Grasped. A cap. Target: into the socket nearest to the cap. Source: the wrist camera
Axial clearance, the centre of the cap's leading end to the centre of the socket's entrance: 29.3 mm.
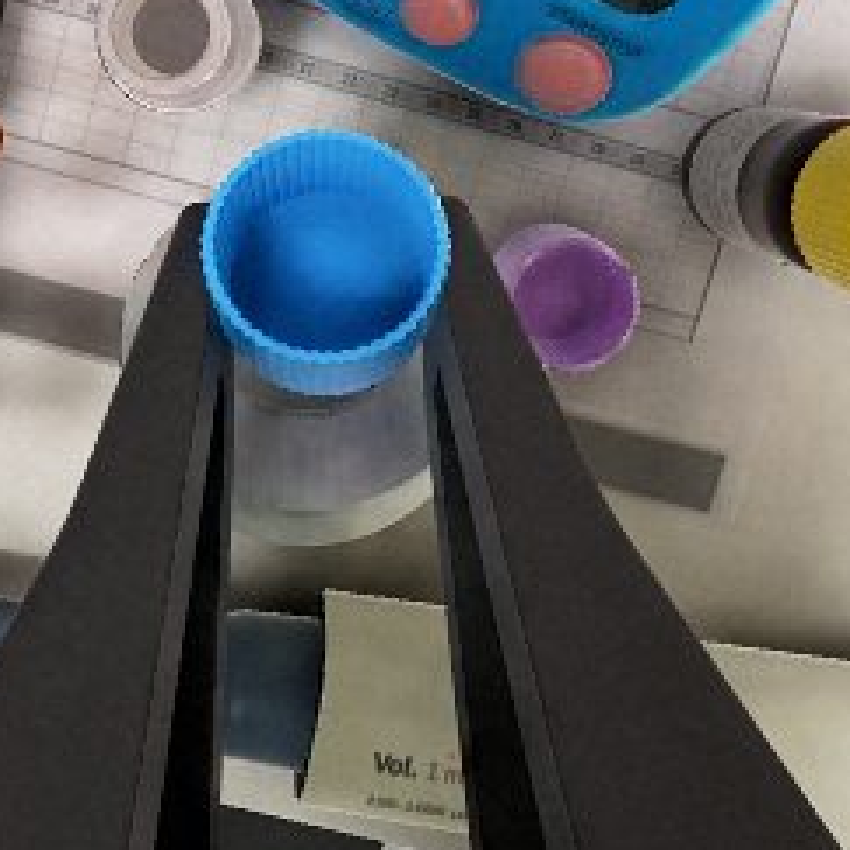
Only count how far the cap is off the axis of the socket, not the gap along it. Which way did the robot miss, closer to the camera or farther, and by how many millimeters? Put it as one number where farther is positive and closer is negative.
-10.8 mm
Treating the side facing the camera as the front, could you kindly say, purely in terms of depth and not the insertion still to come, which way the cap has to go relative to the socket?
Toward the back
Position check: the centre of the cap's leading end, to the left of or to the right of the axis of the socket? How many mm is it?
Right, 2.3 mm
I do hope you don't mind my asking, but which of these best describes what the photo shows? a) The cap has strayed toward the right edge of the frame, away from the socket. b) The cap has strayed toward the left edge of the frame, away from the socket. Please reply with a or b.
a
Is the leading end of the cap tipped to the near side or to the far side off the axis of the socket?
Far side
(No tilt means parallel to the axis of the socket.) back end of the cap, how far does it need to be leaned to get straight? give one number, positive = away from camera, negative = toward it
+12°
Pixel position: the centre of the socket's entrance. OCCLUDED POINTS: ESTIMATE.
[305, 323]
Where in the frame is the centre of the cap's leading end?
[325, 288]
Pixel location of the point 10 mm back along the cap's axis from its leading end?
[325, 256]
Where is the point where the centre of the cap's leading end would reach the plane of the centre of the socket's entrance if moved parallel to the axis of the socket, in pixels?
[325, 404]
